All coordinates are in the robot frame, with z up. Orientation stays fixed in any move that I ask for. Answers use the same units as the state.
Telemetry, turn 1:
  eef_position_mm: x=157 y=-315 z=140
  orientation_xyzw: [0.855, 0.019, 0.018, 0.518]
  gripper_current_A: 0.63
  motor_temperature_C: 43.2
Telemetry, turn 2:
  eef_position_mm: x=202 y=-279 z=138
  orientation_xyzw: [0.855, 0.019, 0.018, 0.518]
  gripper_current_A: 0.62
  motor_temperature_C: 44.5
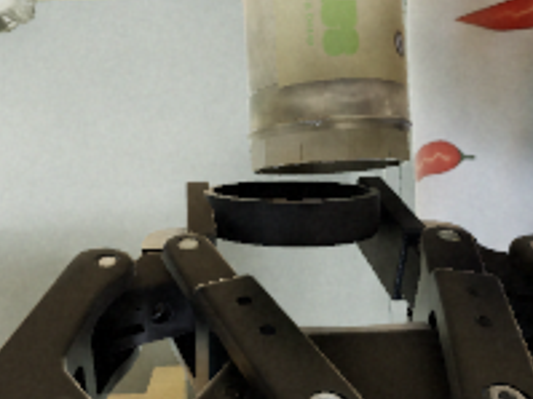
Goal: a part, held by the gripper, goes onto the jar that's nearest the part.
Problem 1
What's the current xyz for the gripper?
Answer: x=202 y=-279 z=138
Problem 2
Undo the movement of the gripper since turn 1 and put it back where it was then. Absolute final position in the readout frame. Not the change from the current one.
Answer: x=157 y=-315 z=140
